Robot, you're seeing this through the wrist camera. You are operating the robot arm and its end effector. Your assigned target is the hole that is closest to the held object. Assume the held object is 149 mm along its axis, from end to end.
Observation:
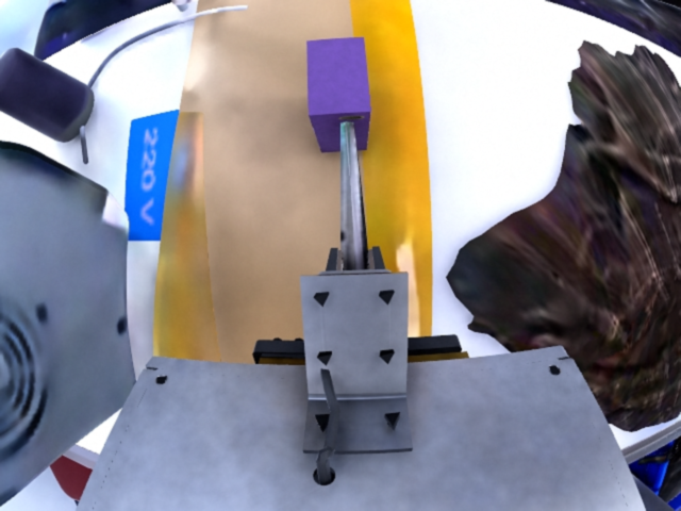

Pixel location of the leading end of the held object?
(347, 121)
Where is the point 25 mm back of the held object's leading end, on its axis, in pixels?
(349, 163)
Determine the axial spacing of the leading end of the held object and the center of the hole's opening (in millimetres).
2.3 mm
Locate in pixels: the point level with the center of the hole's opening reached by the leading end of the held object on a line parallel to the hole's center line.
(346, 118)
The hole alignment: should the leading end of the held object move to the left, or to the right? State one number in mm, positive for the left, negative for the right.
-2.7
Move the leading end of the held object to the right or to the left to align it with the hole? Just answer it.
Right
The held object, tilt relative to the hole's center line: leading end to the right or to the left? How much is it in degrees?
0°
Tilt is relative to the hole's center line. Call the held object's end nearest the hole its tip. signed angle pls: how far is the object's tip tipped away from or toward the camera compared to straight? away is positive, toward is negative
-5°
